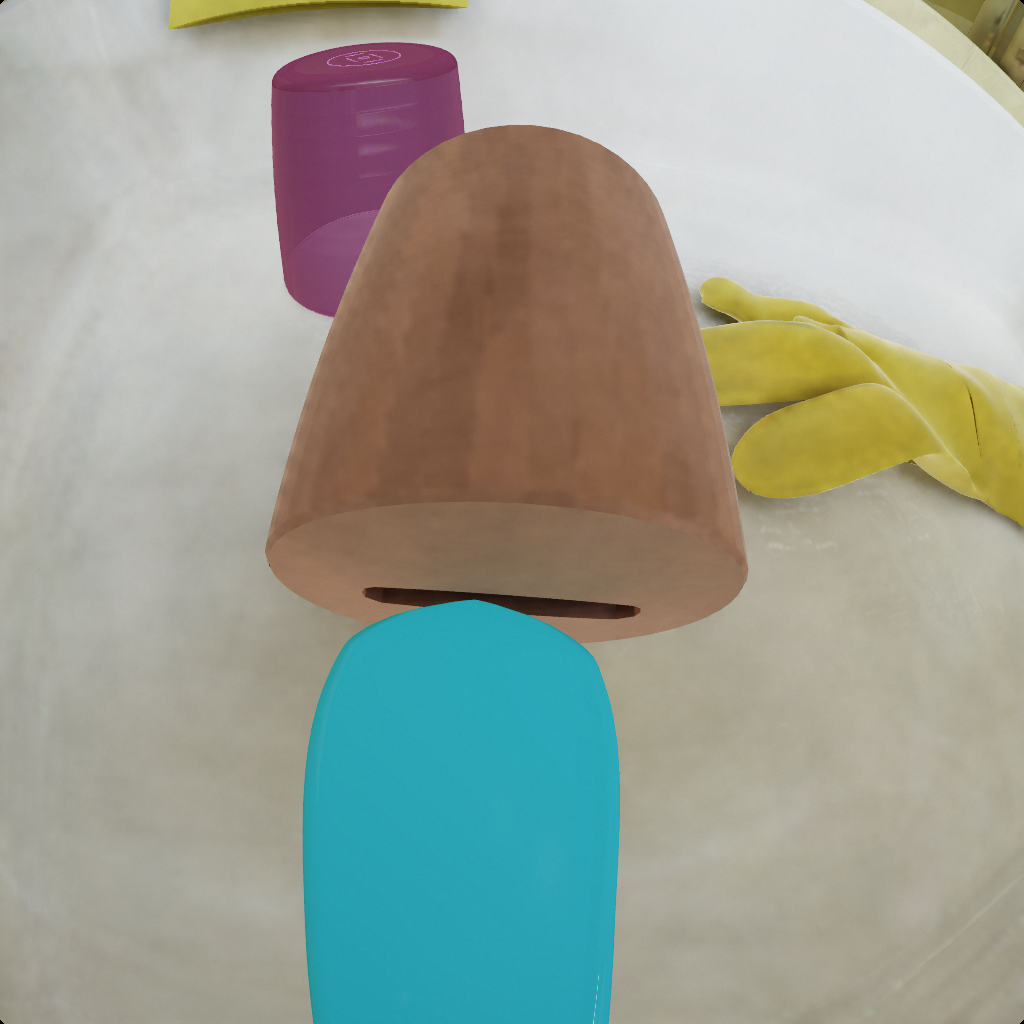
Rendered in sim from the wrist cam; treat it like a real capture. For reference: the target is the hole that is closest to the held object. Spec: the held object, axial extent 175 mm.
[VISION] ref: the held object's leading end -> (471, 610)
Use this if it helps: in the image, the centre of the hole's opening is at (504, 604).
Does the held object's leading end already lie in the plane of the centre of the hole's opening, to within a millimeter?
yes

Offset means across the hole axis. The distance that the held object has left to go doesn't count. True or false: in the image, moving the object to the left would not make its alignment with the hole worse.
False

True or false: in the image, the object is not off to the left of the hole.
False

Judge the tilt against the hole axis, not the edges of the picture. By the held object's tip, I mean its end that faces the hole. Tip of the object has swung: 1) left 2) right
1

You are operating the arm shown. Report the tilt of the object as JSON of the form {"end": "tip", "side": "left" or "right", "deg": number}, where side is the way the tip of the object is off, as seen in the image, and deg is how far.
{"end": "tip", "side": "left", "deg": 2}

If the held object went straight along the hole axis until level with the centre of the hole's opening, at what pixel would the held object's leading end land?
(472, 602)

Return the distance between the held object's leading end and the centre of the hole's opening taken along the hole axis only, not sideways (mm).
0.9 mm

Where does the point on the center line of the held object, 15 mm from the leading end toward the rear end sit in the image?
(467, 768)

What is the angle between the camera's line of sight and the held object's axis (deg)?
61 degrees

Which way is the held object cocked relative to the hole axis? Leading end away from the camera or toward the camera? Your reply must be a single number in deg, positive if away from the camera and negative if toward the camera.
16

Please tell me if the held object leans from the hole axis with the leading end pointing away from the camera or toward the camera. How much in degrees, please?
away, 16 degrees
